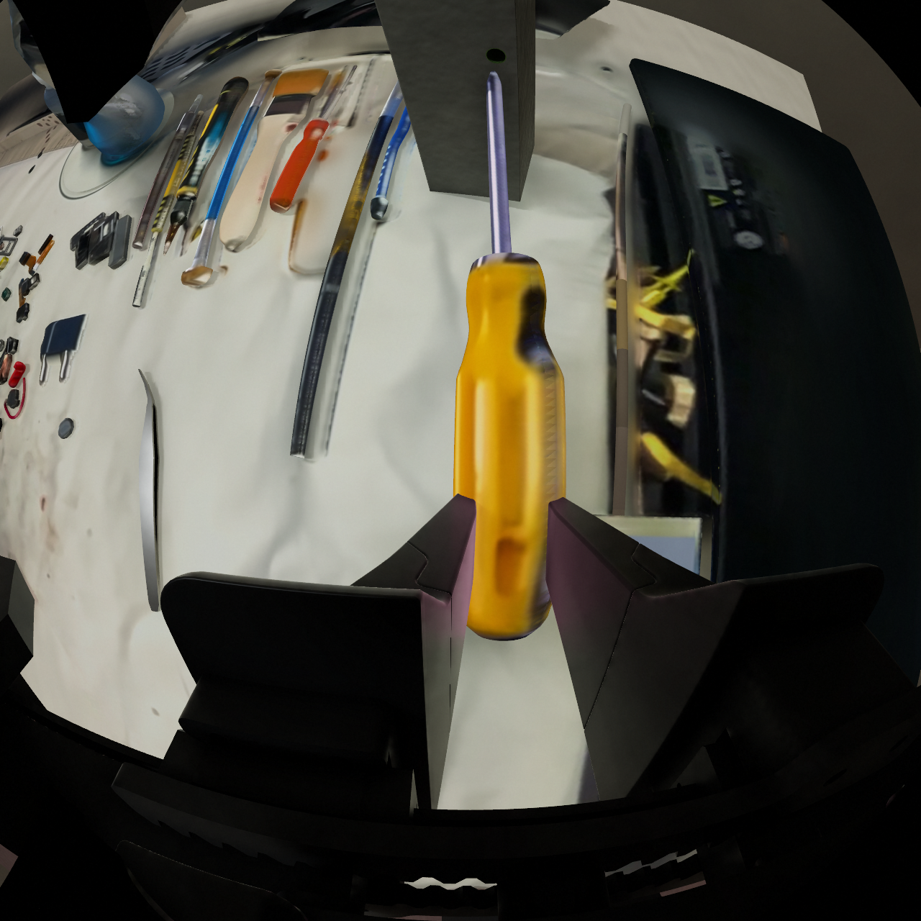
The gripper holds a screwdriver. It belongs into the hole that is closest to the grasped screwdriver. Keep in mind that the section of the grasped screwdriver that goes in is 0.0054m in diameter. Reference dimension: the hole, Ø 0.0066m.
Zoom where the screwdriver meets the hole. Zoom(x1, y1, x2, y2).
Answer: zoom(410, 30, 520, 140)
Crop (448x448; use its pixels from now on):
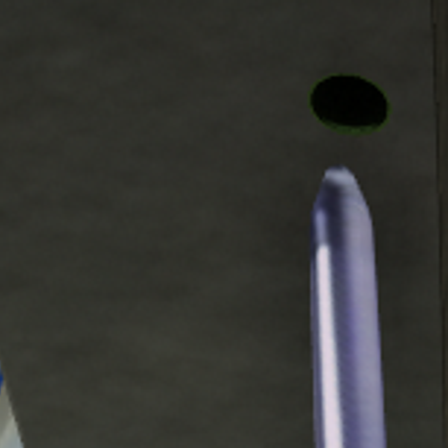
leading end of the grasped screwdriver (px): (338, 173)
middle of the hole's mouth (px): (349, 104)
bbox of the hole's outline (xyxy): [310, 74, 388, 133]
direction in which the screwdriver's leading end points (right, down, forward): [0.00, -1.00, 0.00]
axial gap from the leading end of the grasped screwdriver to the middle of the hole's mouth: 5.3 mm
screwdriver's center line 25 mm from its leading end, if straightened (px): (274, 334)
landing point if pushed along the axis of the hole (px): (350, 144)
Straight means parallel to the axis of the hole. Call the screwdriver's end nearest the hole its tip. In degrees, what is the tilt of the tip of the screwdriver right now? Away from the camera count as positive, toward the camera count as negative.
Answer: -2°
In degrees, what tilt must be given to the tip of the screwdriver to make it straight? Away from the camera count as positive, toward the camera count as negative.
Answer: +2°
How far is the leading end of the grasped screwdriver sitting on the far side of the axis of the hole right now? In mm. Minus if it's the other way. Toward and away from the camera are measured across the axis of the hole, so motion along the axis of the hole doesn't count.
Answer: +4.4
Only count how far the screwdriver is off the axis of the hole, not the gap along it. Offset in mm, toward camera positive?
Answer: -4.4 mm
